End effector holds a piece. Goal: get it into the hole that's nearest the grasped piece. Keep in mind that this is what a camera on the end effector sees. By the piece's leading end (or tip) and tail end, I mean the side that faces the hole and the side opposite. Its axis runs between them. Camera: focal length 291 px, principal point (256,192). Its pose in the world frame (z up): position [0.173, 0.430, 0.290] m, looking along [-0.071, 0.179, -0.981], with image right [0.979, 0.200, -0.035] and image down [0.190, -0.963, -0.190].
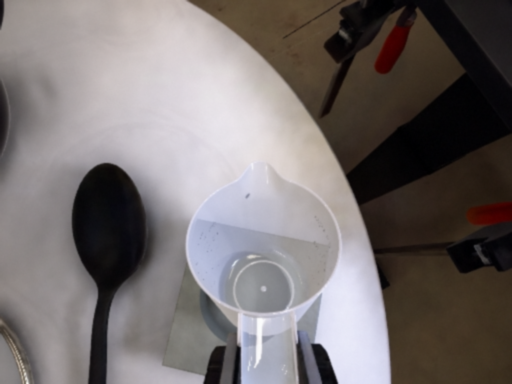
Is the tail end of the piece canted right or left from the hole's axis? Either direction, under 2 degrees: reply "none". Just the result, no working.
none
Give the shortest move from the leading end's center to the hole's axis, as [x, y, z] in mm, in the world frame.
[-13.4, -11.6, 0.0]
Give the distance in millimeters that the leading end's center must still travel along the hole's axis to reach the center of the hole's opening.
Can't tell exactly when looking along the axis: probably 0 to 24 mm. A side view would help.
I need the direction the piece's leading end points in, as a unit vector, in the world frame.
[0.08, -0.44, -0.90]
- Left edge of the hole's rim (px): (199,297)
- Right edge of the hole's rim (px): (290,297)
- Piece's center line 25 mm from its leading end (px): (263,276)
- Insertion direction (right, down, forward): [0.03, 0.19, 0.98]
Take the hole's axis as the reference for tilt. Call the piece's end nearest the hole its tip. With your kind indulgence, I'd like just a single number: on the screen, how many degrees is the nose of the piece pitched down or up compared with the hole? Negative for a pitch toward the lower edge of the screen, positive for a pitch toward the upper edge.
-26°
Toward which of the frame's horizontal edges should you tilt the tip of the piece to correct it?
Toward the top edge
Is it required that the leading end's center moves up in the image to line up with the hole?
No
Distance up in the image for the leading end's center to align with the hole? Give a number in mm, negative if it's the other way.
-8.7
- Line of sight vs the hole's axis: 10 degrees
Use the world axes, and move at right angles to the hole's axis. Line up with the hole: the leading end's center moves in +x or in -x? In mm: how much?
13.4 mm -x
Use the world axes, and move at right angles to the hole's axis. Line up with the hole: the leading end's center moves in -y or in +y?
-y
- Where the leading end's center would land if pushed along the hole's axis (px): (263,286)
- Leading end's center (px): (263,289)
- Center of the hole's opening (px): (244,297)
